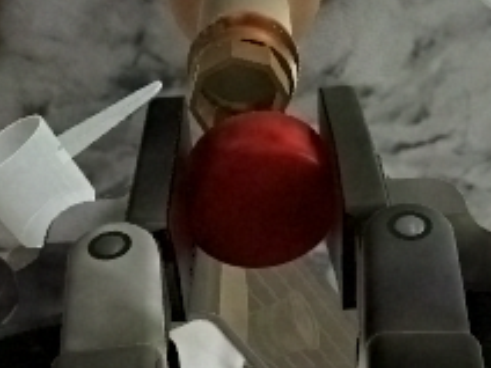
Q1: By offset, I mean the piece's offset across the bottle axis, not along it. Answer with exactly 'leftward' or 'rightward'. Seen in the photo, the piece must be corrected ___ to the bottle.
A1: leftward
